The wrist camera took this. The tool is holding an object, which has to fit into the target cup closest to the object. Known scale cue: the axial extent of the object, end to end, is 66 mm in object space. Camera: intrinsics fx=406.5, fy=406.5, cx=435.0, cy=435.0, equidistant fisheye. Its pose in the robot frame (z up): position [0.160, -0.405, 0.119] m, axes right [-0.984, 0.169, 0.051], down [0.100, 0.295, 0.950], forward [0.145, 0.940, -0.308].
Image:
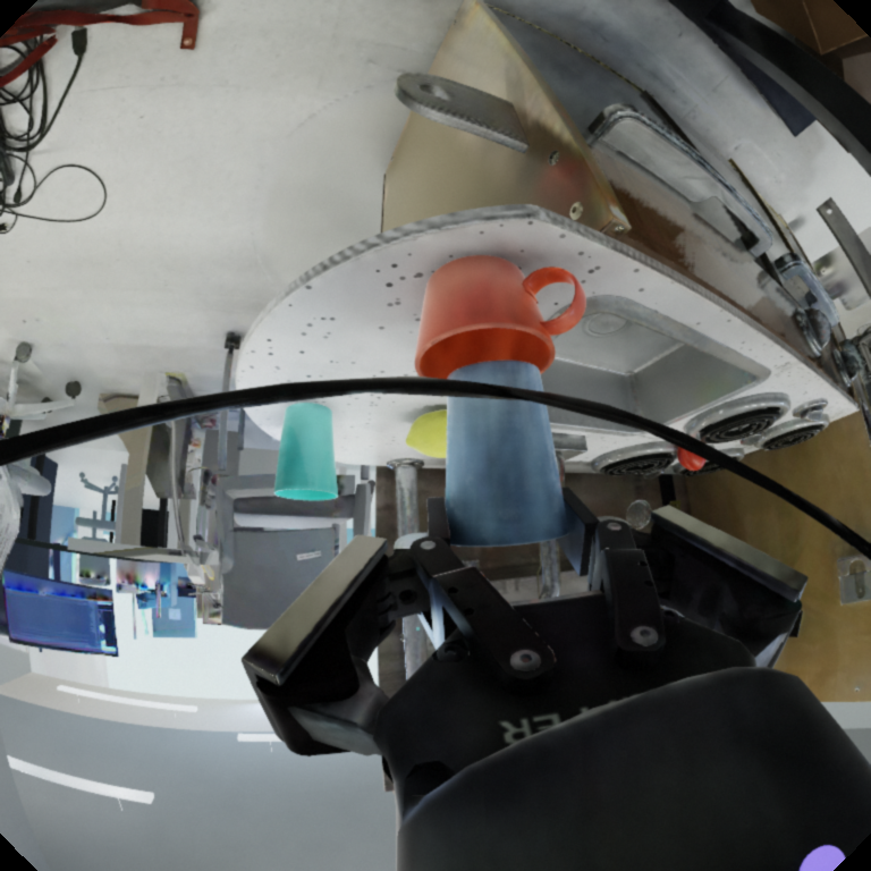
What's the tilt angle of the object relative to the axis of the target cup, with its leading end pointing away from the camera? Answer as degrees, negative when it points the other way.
-10
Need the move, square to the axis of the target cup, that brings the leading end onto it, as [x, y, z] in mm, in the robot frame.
[2.6, -0.1, 0.0]
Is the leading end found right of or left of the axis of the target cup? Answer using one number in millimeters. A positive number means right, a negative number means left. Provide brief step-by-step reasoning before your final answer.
Leading end at [493, 374], target cup at [485, 364]
Gap along the axis ≈ 4.9 mm
Pushed straight in, it lands at [491, 363]
Its miss has a component of 6.3 px right
Scale that way ≈ 2.42 px/mm
Offset = 6.3 / 2.42 = 2.6 mm
=> 2.6
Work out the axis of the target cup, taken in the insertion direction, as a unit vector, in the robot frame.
[0.00, 0.00, -1.00]
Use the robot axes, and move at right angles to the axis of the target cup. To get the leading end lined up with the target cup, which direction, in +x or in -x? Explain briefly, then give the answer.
Move right ≈ -2.6 mm, along [-1.00, 0.00, 0.00]
Move away from the camera ≈ -0.2 mm, along [0.00, 1.00, 0.00]
x: -2.6 × -1.0 + -0.2 × 0.0 = 2.6 mm
=> +x
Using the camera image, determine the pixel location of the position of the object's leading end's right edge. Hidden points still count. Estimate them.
[539, 369]
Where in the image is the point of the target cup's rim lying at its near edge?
[480, 329]
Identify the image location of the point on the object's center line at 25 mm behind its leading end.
[498, 434]
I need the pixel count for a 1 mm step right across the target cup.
2.4
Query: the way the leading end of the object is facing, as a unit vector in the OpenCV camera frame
[-0.06, -0.99, 0.14]
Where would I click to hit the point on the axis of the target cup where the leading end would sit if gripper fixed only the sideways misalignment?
[486, 374]
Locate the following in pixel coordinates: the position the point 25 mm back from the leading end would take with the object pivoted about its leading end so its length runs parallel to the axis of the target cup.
[499, 432]
